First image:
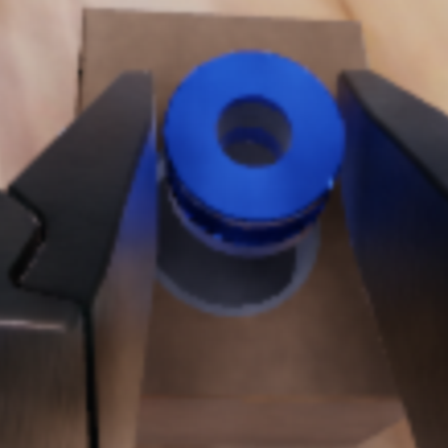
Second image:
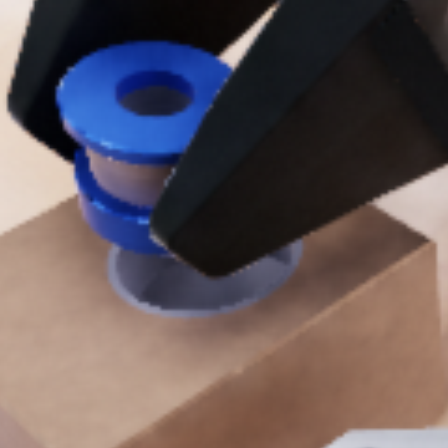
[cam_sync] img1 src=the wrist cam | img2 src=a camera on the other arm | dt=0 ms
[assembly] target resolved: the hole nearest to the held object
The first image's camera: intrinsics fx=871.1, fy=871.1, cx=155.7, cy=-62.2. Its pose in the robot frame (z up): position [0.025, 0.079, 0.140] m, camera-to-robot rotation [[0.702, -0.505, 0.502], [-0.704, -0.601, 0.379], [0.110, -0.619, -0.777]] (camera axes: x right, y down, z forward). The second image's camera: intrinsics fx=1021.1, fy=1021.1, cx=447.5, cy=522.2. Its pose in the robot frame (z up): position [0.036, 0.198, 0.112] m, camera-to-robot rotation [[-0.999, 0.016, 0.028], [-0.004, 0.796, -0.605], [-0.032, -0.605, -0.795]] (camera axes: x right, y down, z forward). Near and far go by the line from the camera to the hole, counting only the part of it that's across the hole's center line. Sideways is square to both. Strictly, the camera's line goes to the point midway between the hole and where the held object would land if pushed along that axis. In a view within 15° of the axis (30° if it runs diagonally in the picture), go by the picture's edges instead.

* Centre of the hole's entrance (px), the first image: (226, 216)
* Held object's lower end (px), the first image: (246, 174)
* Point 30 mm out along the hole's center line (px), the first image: (277, 107)
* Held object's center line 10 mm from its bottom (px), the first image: (251, 144)
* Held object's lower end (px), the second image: (168, 200)
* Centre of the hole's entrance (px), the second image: (205, 252)
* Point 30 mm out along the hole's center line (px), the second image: (140, 12)
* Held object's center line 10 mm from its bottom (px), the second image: (159, 126)
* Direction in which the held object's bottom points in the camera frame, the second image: [-0.12, 0.56, 0.82]
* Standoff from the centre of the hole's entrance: 8 mm
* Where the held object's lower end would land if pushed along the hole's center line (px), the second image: (185, 256)
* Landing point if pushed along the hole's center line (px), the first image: (234, 199)
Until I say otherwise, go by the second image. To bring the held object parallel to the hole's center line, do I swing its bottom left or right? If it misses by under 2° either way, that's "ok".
Right
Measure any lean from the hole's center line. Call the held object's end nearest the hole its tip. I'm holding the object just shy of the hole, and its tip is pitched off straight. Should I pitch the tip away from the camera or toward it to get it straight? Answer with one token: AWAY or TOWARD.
TOWARD
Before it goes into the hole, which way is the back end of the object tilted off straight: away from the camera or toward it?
The back end is tilted 5° toward the camera.
